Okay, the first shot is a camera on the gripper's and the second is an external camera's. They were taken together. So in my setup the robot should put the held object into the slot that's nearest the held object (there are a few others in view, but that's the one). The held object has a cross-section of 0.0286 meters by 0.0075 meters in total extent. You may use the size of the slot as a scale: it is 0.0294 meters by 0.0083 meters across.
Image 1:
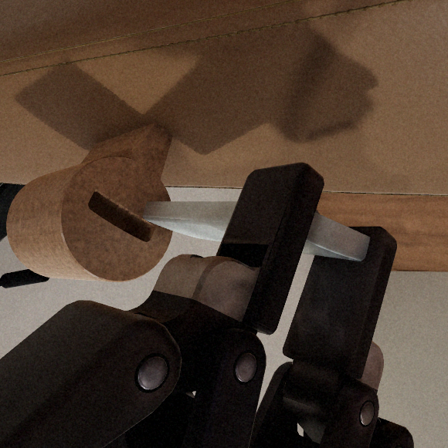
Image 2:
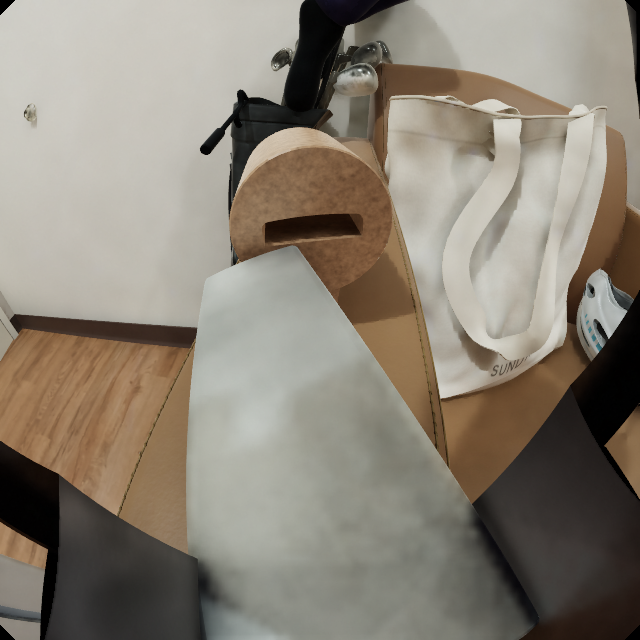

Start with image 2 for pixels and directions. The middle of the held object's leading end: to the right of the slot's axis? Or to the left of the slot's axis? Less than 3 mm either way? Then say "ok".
Left
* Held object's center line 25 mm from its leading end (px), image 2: (261, 311)

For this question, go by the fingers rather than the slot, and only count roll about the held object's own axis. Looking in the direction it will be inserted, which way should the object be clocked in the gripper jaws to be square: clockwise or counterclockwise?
Clockwise

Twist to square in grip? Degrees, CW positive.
+10°
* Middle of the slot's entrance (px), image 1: (122, 218)
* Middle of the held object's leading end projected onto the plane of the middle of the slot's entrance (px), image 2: (253, 260)
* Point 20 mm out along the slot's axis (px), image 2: (323, 263)
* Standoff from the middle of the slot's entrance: 5.9 mm

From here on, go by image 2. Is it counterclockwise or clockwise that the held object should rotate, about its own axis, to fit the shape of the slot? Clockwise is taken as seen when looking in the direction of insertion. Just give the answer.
Clockwise

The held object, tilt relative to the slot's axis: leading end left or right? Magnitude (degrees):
Left, 8°

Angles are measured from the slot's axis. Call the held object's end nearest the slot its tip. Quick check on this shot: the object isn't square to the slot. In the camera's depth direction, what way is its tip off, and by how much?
Away from the camera, 11°

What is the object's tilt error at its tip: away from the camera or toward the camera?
The tip is off by 11° away from the camera.
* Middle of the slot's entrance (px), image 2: (313, 228)

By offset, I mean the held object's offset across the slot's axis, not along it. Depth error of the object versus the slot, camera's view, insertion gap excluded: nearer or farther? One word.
farther

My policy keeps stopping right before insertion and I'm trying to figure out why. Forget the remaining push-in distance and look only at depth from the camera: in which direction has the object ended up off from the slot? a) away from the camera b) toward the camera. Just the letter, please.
a
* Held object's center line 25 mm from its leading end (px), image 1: (204, 224)
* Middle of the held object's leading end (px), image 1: (175, 222)
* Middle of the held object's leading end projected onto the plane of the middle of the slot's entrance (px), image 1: (166, 222)
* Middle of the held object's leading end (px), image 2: (252, 270)
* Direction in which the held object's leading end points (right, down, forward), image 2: [-0.27, -0.49, 0.83]

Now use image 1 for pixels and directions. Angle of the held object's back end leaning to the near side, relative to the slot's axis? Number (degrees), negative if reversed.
13

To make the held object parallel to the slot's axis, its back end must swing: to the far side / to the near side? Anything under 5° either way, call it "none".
Far side
